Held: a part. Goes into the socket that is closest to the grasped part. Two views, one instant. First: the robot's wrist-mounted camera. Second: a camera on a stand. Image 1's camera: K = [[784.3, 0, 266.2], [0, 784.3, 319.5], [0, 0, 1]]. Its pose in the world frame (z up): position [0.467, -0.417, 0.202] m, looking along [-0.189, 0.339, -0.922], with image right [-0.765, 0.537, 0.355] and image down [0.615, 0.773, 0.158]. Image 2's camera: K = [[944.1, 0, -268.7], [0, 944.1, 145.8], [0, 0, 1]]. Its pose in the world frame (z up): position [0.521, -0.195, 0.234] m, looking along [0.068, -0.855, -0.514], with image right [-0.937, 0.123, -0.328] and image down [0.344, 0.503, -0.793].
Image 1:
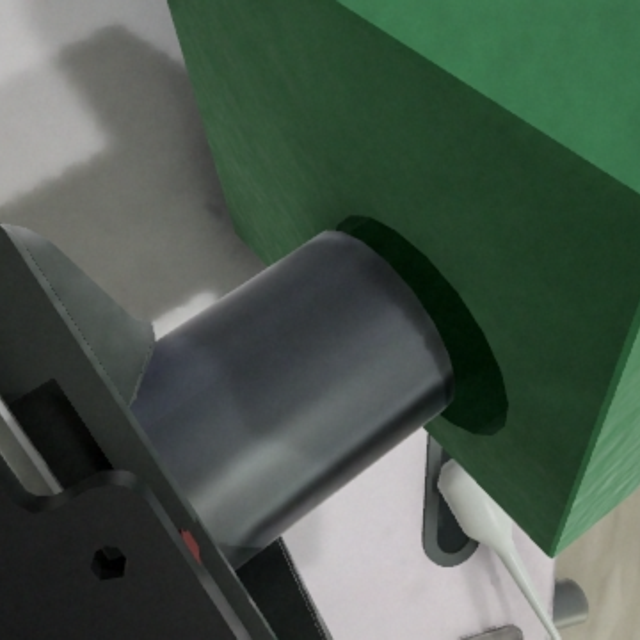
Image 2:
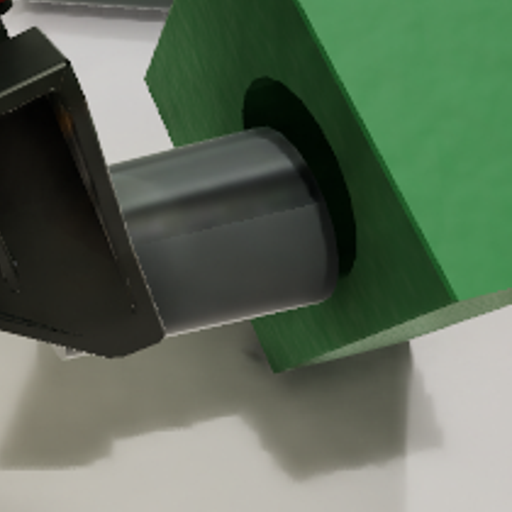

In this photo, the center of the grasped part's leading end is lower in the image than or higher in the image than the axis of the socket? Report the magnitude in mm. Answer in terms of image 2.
lower, 7 mm

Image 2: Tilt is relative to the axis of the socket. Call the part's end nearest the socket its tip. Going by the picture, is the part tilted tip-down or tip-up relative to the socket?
tip-down

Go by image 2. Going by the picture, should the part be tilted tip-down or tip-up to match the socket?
tip-up

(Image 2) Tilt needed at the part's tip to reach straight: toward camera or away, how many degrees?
Toward, 2°

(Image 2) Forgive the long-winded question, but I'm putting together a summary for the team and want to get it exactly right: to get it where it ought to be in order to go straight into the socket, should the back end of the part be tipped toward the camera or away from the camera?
Away

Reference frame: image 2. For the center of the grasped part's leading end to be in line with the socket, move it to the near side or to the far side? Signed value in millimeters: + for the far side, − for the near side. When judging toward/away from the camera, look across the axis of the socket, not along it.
-7
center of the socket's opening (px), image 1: [413, 327]
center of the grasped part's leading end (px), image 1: [378, 322]
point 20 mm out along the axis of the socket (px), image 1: [324, 389]
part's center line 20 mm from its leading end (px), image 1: [296, 380]
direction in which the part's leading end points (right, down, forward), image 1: [0.80, -0.54, 0.26]
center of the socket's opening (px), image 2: [294, 178]
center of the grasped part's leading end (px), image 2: [287, 213]
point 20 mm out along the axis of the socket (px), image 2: [201, 203]
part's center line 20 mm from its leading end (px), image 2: [196, 234]
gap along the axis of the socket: 2 mm
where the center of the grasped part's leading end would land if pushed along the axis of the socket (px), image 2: [294, 211]
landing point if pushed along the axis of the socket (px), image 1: [385, 317]

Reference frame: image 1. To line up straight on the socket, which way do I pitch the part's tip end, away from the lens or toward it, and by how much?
Toward the lens, 2°

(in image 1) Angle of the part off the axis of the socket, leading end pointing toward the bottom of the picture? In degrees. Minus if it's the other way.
-1

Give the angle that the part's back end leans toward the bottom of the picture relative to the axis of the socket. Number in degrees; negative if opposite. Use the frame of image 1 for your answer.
+1
